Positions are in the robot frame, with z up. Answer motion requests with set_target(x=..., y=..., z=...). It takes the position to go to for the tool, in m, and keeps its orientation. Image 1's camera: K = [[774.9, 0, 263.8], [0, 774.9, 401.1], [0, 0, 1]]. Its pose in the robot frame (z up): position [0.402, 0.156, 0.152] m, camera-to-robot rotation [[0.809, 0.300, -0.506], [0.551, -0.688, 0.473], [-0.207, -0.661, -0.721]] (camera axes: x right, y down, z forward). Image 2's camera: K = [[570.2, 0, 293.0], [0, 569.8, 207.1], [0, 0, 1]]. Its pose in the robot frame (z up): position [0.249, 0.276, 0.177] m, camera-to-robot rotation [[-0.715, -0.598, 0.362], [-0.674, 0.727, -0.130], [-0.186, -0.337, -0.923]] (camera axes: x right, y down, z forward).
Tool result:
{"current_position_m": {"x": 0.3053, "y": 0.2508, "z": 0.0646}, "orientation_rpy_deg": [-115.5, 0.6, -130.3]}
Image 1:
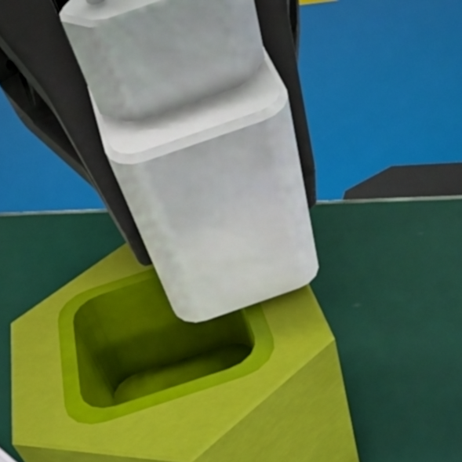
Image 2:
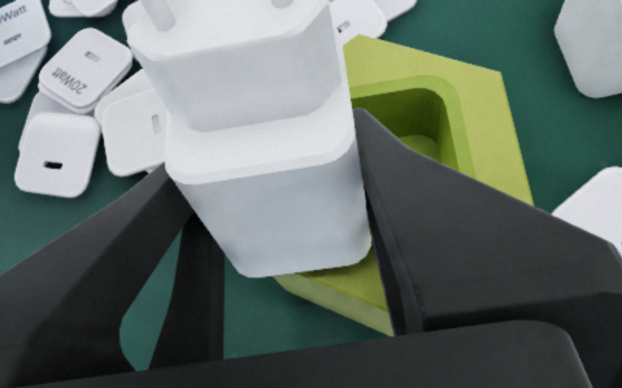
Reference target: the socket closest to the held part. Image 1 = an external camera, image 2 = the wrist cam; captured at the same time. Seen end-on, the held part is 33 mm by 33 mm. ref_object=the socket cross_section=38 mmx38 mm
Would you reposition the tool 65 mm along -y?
set_target(x=0.3053, y=0.1858, z=0.0646)
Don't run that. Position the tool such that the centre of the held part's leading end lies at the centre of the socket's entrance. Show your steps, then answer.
Now at {"x": 0.3053, "y": 0.2508, "z": 0.0646}
Move by {"x": -0.0052, "y": -0.0231, "z": -0.0041}
x: 0.3053 - 0.0052 = 0.3001
y: 0.2508 - 0.0231 = 0.2277
z: 0.0646 - 0.0041 = 0.0605
So: set_target(x=0.3001, y=0.2277, z=0.0605)
